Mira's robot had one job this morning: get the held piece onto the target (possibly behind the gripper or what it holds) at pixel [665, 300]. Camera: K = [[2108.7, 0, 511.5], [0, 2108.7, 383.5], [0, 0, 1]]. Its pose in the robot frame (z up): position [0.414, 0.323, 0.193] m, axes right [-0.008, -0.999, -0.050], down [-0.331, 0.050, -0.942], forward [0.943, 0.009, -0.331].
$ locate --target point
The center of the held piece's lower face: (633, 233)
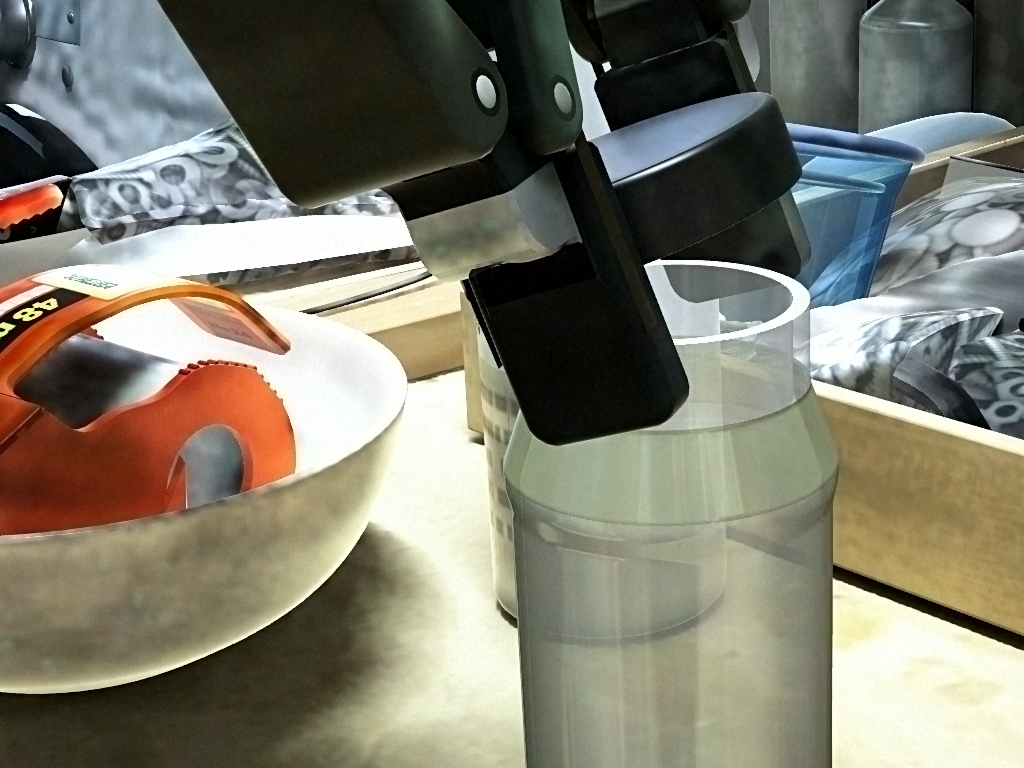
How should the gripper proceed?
Tilt the held piece's rear end 19° right and 5° closer to the camera, pivoting on its lower end. Shift the held piece 4 mm right and 2 mm closer to the camera. Then slide it straight on.
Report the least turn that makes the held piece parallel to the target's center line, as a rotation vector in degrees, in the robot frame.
[19, -6, 0]
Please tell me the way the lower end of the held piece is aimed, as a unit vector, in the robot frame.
[-0.10, -0.32, -0.94]
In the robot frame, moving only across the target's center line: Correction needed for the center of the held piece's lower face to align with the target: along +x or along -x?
-x
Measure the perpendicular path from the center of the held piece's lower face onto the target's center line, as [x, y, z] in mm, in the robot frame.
[-2.0, -4.1, 0.0]
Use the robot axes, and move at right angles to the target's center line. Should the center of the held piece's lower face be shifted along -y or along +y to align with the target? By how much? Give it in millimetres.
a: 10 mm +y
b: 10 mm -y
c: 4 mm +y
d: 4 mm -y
d
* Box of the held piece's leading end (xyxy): [467, 164, 802, 306]
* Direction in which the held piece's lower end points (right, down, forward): [0.36, 0.91, 0.22]
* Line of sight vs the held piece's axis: 80°
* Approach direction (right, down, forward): [0.05, 0.94, 0.33]
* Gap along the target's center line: 9 mm
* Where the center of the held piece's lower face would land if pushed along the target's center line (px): (635, 297)
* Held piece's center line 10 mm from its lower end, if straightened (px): (631, 163)
